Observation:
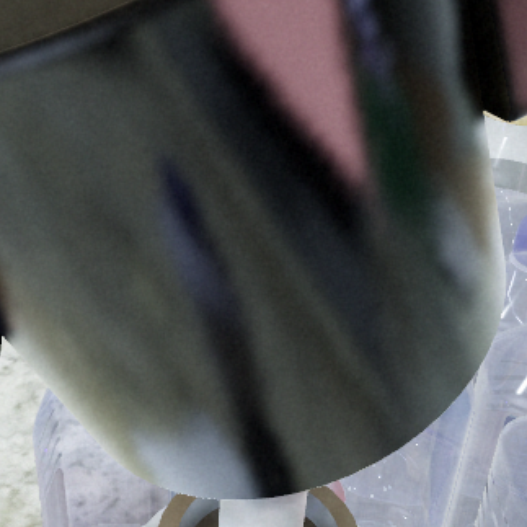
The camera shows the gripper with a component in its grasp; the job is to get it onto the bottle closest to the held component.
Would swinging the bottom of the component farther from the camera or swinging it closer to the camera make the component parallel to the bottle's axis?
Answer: Closer

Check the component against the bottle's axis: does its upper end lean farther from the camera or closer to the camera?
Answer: Closer

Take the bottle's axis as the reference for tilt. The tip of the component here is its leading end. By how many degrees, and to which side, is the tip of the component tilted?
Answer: 20° to the right

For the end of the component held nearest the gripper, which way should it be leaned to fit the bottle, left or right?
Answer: right

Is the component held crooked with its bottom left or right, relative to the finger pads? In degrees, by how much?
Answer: 1° right

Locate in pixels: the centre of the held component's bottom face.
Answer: (274, 290)

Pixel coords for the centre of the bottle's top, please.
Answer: (264, 468)

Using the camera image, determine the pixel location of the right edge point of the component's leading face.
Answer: (503, 252)

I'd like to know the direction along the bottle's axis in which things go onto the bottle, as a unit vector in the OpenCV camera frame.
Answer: [-0.05, 0.88, 0.47]

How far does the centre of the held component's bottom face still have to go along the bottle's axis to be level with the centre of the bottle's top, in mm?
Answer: 28.3 mm

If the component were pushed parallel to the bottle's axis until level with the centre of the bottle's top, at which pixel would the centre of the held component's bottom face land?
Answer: (261, 467)

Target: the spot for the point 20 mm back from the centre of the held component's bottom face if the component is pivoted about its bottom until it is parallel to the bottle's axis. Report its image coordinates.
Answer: (286, 127)
